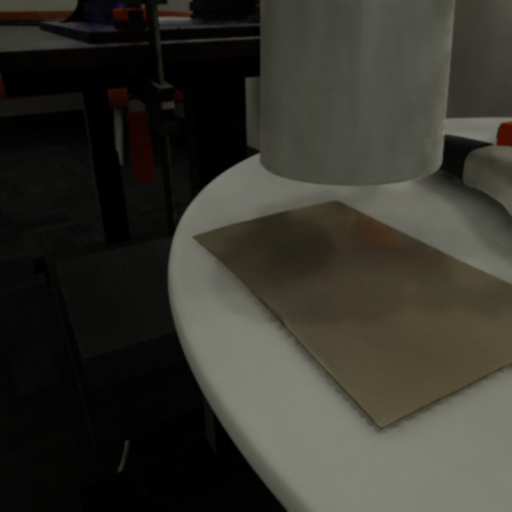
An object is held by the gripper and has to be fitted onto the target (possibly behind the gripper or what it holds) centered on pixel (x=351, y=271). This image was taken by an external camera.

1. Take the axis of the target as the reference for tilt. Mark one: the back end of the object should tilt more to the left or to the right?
right

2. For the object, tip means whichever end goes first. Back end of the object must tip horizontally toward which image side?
Right

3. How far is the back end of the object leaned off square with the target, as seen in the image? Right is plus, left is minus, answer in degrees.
-2°

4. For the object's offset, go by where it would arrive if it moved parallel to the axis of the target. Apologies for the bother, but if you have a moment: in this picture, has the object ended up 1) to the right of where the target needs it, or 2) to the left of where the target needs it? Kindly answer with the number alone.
2

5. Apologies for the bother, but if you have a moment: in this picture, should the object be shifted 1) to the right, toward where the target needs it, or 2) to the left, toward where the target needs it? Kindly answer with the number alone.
1

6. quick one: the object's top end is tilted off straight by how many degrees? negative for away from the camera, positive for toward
-3°

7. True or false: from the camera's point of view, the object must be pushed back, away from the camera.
False

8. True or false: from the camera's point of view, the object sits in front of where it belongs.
False

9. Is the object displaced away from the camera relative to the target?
Yes
